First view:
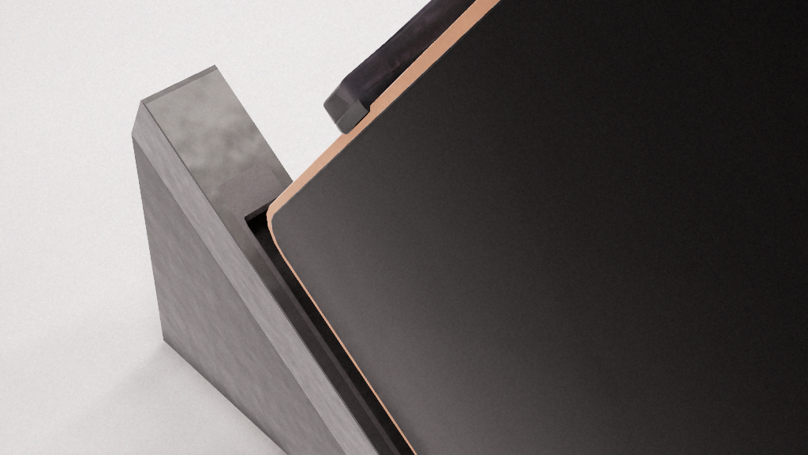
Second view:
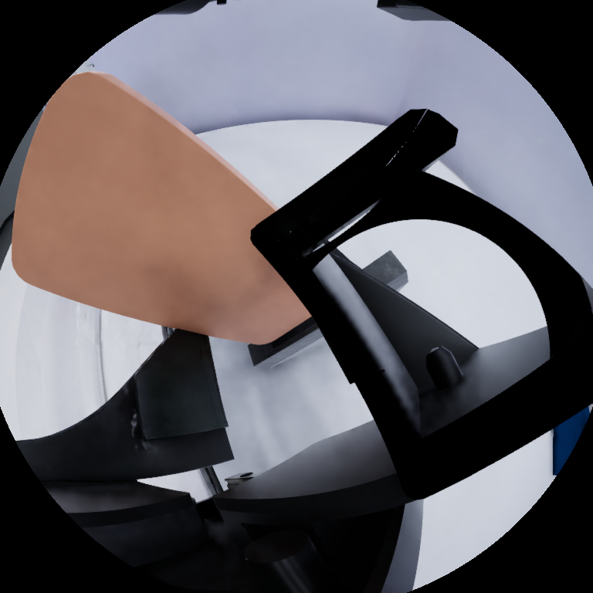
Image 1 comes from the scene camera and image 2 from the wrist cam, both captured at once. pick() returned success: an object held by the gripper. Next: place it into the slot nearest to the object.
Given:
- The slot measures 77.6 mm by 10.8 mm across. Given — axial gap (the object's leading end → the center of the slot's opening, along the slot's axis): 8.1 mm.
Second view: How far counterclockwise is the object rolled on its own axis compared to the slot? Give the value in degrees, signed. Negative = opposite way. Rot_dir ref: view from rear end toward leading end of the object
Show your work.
Across its leading end, its midline runs from (268,337) to (343,287)
Matched to the slot, that would run from (268,337) to (343,287)
So it's rolled about 0°
So: 0
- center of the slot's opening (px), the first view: (358,349)
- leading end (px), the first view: (370,354)
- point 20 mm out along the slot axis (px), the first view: (391,337)
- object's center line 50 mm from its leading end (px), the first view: (485,322)
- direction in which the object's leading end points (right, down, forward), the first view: [-0.41, 0.24, 0.88]
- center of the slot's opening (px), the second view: (311,317)
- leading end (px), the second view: (303,314)
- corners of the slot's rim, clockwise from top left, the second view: (269,336), (354,281), (361,293), (273,348)
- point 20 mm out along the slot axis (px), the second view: (297,310)
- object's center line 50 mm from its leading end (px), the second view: (255,293)
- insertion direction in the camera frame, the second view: [0.50, 0.29, 0.81]
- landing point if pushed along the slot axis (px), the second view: (309,317)
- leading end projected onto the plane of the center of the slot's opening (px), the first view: (358,359)
